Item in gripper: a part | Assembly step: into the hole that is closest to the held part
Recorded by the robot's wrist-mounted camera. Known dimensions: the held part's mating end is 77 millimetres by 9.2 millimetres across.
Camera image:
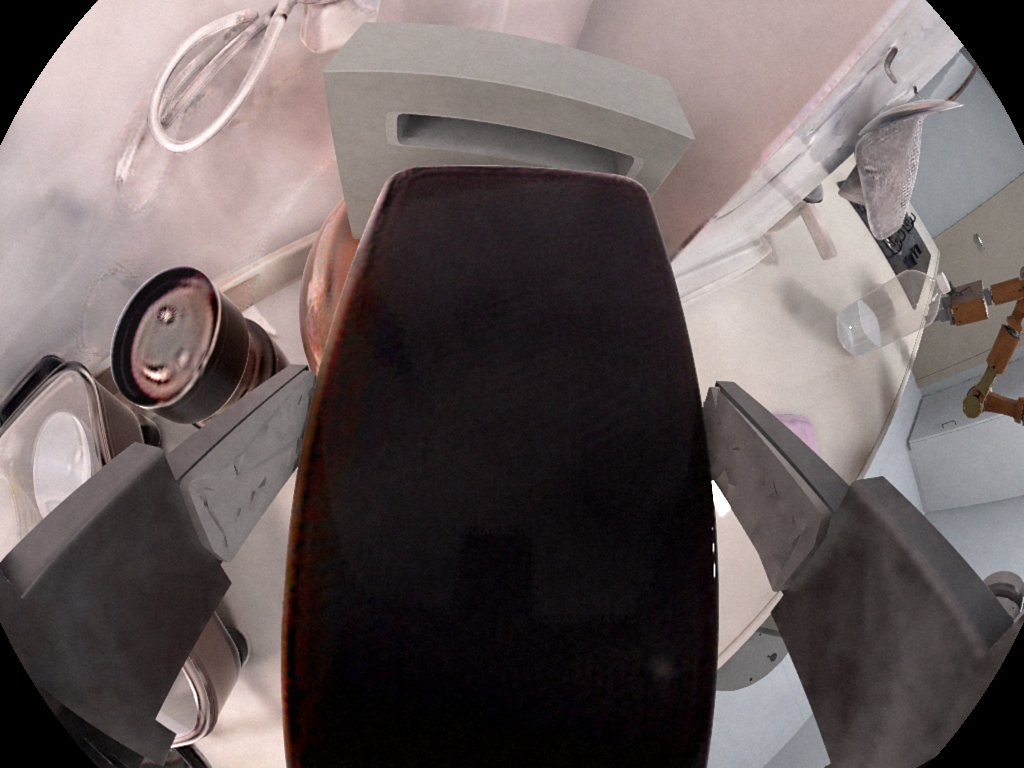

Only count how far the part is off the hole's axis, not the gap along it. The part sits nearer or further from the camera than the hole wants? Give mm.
Nearer, 2.6 mm.

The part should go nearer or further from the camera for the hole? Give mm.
Further, 2.6 mm.

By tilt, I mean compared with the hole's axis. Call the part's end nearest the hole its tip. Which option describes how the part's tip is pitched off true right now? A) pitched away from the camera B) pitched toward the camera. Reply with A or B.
A

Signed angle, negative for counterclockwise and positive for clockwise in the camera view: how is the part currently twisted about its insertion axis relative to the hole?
-11°

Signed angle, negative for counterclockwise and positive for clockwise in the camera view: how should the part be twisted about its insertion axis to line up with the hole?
11°

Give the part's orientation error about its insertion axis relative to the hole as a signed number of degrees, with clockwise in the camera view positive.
-11°
